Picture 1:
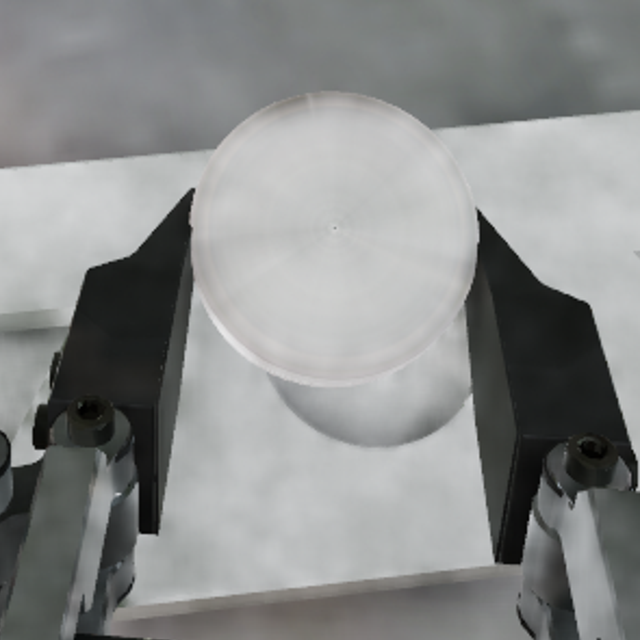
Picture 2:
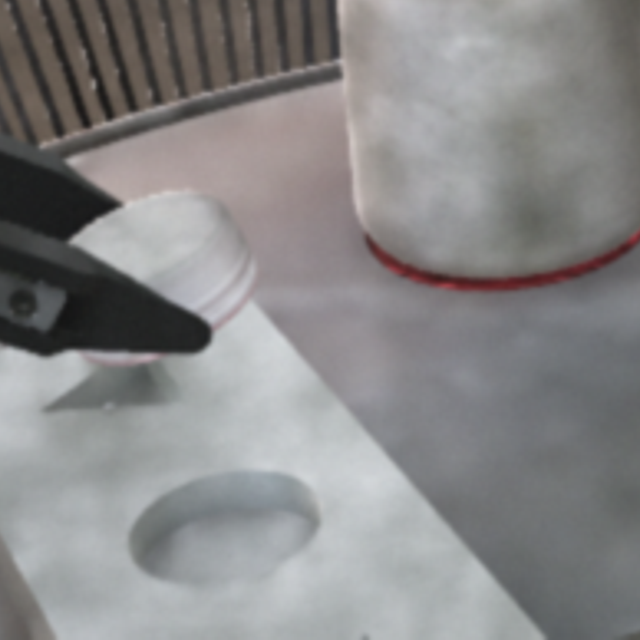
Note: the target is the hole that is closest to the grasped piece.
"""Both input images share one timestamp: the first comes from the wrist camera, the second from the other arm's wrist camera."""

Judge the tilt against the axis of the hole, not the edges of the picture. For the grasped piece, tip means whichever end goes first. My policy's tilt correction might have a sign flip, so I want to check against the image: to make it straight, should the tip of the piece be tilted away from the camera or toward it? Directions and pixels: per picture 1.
The tip should be tilted toward the camera.
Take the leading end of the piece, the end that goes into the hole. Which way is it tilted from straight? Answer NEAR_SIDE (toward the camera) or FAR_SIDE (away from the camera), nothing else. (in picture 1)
FAR_SIDE
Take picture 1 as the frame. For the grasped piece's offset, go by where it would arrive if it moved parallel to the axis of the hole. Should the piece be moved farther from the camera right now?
Yes
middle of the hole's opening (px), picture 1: (370, 332)
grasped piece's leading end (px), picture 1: (328, 245)
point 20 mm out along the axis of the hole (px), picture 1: (383, 298)
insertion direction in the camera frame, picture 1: [-0.01, 0.51, 0.86]
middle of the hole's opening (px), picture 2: (226, 525)
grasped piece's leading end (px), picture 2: (168, 307)
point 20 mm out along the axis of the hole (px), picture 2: (213, 452)
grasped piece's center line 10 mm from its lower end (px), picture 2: (151, 271)
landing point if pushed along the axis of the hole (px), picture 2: (202, 500)
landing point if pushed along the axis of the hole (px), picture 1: (305, 344)
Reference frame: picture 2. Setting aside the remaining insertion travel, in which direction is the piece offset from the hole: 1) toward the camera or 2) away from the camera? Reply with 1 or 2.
2
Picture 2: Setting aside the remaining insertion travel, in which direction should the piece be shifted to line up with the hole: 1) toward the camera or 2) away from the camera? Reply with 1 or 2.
1
